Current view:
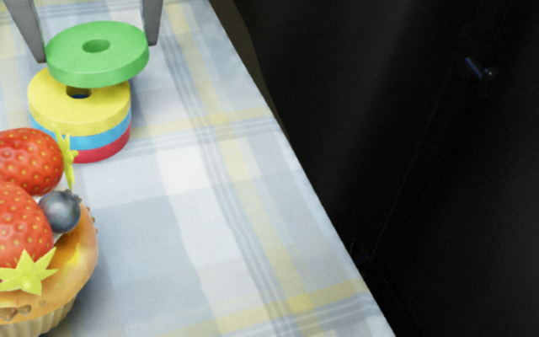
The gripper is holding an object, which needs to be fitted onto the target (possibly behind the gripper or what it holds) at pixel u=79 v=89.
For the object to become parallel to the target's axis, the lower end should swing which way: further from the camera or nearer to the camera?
further
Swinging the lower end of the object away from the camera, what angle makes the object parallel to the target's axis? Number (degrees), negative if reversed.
7
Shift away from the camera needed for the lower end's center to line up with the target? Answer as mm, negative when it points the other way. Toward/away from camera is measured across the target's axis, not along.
-6.9
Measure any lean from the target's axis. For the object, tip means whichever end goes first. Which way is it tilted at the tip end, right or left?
right
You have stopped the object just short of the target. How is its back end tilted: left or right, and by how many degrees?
Left, 7°
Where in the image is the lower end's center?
(99, 60)
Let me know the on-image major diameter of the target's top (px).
104
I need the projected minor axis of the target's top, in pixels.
65
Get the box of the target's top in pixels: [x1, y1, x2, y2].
[27, 58, 130, 123]
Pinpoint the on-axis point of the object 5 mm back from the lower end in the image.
(97, 50)
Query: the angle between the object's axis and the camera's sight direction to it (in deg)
60
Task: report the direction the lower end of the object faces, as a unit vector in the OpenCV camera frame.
[0.03, 0.78, 0.63]
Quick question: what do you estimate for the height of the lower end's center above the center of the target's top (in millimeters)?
10.1
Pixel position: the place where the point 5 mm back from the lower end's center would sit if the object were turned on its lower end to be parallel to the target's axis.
(98, 51)
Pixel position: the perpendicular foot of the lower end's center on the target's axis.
(78, 71)
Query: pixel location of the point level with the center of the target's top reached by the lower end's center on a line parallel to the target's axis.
(99, 79)
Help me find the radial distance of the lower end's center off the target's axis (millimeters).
11.2
